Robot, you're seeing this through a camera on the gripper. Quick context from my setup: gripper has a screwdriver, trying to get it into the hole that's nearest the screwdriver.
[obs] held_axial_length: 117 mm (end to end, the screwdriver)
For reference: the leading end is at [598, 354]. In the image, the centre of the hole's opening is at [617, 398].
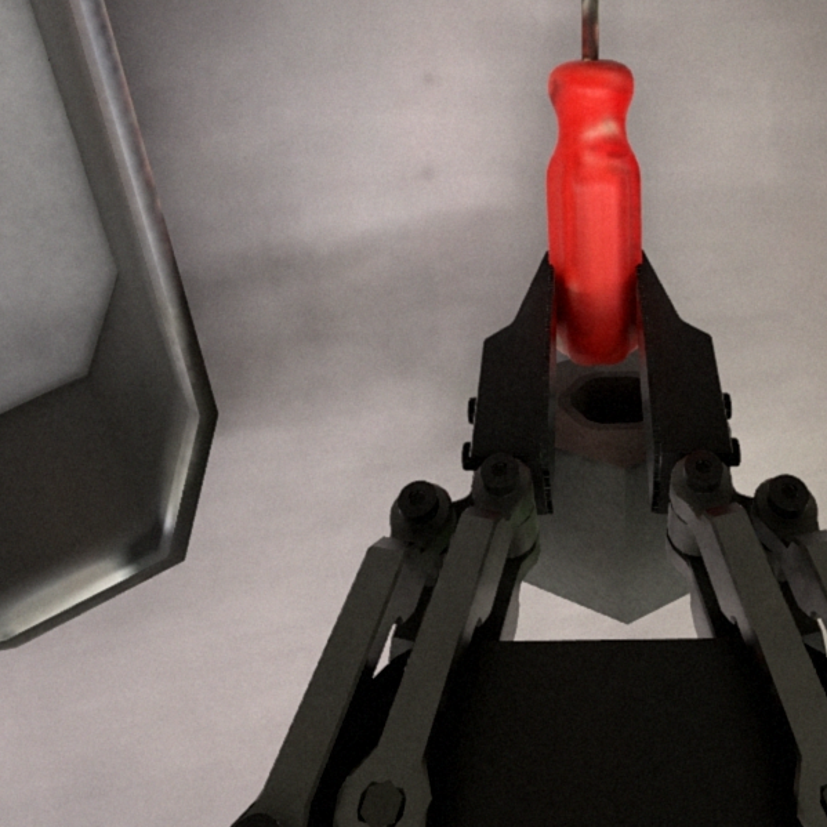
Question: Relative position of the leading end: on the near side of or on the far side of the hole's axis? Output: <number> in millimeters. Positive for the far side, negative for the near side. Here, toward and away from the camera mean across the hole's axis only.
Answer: 5.6
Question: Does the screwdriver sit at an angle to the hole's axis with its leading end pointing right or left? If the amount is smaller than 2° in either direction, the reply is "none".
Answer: none
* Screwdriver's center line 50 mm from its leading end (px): [592, 145]
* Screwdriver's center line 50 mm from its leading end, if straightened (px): [592, 145]
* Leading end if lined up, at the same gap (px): [616, 365]
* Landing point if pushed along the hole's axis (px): [598, 386]
